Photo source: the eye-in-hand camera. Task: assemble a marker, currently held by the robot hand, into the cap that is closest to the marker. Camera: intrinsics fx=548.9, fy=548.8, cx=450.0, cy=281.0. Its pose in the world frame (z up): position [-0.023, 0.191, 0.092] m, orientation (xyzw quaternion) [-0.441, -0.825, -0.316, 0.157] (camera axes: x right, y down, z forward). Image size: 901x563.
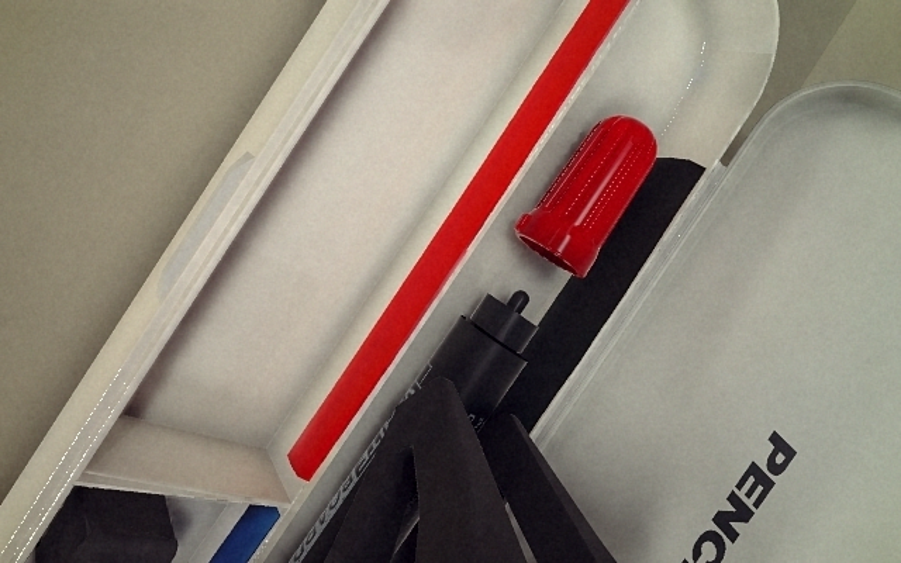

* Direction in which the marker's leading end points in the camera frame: [0.57, -0.82, -0.02]
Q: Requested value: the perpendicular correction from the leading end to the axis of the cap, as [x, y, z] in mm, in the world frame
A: [0.0, -1.7, 1.0]
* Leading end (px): (525, 291)
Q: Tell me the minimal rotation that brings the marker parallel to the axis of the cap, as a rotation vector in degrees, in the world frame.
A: [0, 0, 0]
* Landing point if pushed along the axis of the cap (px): (549, 257)
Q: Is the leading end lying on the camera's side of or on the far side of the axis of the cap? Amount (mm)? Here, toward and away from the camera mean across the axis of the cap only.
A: Unclear from this view: probably between 0.0 mm and 11.0 mm to the far side. I'd look again from closer, or from another side.
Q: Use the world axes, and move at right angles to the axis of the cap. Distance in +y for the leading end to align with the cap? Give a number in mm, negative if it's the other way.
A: -1.7
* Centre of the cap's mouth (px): (548, 255)
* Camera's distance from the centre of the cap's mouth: 12.2 cm
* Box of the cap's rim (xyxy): [519, 235, 577, 274]
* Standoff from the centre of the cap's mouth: 9.3 mm
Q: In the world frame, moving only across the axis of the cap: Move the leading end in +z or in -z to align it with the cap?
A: +z
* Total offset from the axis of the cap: 1.9 mm
